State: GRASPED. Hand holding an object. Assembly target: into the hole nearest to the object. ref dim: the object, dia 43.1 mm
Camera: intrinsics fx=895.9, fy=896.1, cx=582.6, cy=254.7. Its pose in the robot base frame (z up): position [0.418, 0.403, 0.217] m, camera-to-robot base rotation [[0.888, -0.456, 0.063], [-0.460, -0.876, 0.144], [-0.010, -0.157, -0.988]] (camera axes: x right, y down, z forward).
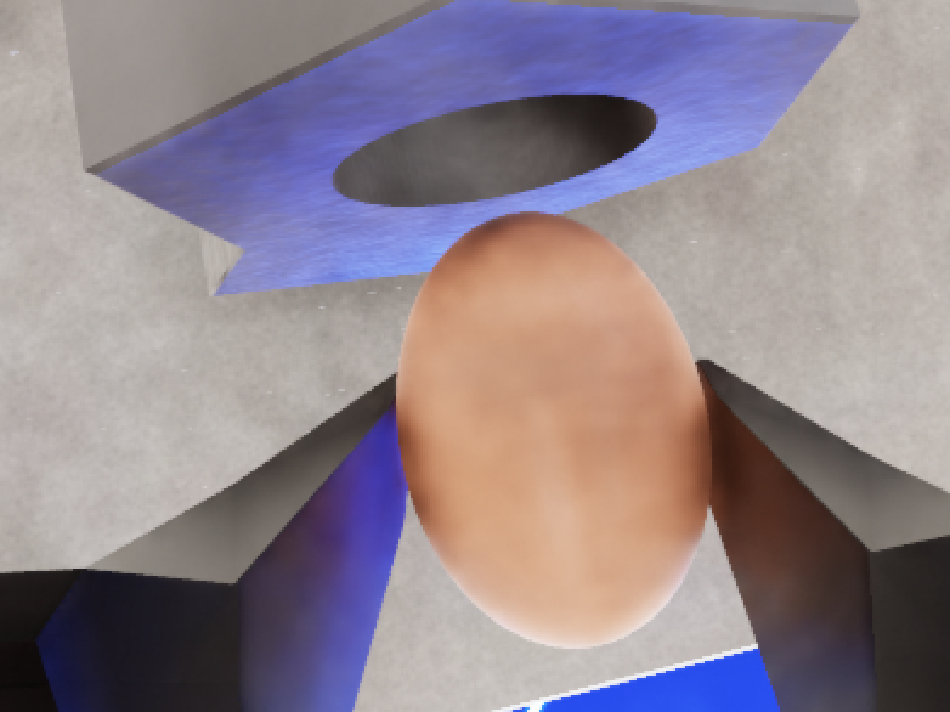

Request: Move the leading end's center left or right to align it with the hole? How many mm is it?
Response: right, 0.3 mm
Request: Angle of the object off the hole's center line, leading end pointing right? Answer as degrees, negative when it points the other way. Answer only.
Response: -0.5
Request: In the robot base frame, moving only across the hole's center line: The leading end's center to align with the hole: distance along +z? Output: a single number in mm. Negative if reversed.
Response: -7.3
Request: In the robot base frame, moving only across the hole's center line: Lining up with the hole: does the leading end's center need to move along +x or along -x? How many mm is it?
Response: 0.0 mm
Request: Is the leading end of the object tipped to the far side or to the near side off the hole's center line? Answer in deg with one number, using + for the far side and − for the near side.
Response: -10.6
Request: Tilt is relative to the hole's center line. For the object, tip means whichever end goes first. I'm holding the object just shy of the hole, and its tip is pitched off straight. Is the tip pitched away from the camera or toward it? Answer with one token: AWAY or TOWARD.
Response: TOWARD
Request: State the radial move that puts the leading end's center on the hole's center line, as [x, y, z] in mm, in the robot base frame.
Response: [0.0, 0.0, -7.3]
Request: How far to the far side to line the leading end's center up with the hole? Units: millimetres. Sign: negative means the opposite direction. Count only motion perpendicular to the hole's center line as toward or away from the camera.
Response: 7.3
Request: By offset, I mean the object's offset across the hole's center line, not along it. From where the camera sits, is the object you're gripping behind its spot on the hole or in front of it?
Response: In front
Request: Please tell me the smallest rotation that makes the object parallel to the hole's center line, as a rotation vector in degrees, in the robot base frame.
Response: [-10, 3, 0]
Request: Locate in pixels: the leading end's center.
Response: [507, 213]
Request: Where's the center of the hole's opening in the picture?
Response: [498, 158]
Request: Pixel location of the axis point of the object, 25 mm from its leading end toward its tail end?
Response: [545, 386]
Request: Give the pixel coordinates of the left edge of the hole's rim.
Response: [336, 190]
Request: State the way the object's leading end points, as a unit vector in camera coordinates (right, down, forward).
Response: [-0.21, -0.98, -0.03]
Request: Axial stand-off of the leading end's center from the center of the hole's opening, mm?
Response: 10.3 mm
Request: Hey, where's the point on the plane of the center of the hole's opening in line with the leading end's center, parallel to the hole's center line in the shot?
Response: [493, 144]
